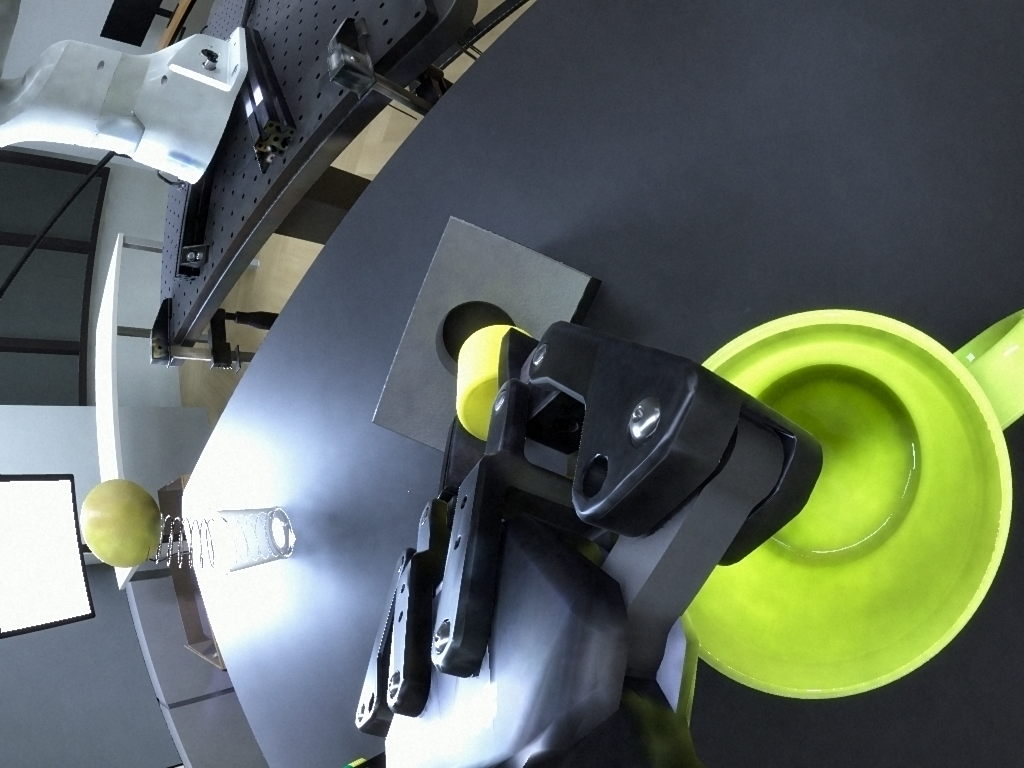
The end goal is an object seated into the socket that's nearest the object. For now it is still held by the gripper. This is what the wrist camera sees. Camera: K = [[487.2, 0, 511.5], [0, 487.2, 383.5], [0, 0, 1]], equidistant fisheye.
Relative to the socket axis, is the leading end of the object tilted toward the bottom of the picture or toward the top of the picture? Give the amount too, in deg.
18.1° up

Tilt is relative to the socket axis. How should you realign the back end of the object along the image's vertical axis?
Tilt it up

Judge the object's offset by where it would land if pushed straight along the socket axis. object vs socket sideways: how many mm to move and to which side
9.2 mm, left
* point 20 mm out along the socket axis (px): (472, 355)
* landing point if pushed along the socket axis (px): (501, 356)
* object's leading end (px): (500, 361)
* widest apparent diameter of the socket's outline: 84 px
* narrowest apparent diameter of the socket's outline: 82 px
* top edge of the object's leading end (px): (500, 324)
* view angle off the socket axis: 12.9°
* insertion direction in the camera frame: [0.02, -0.29, 0.96]
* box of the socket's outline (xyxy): [435, 301, 519, 383]

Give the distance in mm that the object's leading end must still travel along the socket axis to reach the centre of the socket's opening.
Can't tell exactly from nearly end-on: about 0 to 18 mm. A look from the side would help.

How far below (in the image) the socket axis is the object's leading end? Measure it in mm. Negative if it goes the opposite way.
5.3

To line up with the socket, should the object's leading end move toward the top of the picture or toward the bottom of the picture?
up
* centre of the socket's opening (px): (477, 343)
